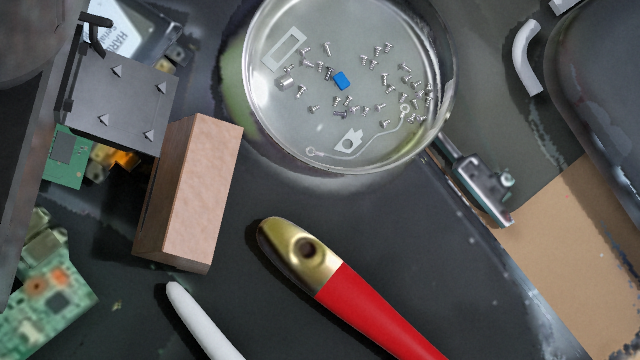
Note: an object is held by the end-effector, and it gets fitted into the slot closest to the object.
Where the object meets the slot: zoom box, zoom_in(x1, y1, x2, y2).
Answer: zoom_in(20, 90, 210, 280)
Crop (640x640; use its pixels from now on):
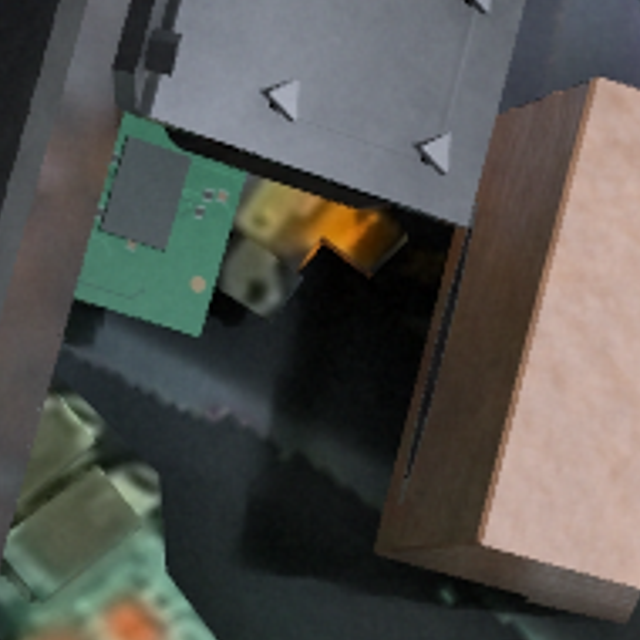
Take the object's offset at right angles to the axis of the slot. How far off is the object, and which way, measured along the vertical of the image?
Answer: 8 mm toward the top
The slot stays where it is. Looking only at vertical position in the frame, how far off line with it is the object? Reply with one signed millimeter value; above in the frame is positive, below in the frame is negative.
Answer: +8 mm
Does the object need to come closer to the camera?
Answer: Yes.
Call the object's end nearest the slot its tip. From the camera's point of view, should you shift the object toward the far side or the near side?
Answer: The near side
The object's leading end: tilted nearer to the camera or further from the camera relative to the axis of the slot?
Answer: further
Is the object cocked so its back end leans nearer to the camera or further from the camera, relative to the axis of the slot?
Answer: nearer
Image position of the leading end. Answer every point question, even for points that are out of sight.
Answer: (233, 215)
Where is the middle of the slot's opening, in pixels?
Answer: (438, 351)
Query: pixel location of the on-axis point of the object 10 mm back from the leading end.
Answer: (153, 189)
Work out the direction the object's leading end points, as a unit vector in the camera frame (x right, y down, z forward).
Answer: [0.84, 0.30, 0.45]
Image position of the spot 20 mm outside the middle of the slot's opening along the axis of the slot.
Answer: (279, 304)
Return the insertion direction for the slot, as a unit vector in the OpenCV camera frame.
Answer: [0.87, 0.28, 0.40]
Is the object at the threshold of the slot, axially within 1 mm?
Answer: no
